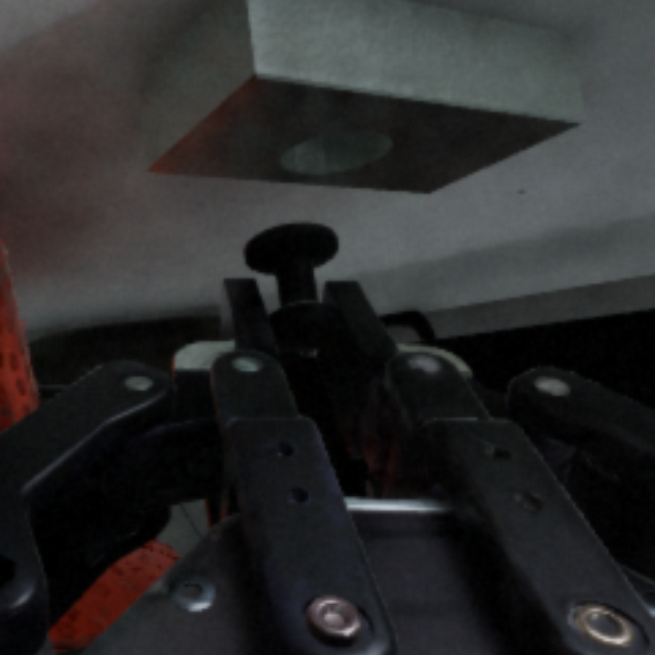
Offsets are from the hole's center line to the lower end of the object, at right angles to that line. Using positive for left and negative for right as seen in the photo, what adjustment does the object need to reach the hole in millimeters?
-12 mm
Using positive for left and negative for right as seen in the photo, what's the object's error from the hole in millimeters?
+12 mm
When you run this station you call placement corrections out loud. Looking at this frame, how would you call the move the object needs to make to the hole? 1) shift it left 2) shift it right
2
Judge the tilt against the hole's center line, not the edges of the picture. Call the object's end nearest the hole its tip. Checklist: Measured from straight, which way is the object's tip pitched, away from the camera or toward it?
The tip is pitched 12° away from the camera.
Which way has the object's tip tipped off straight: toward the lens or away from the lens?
Away from the lens, by 12°.
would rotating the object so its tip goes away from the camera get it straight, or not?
no
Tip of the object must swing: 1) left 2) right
2
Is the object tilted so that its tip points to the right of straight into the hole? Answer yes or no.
no
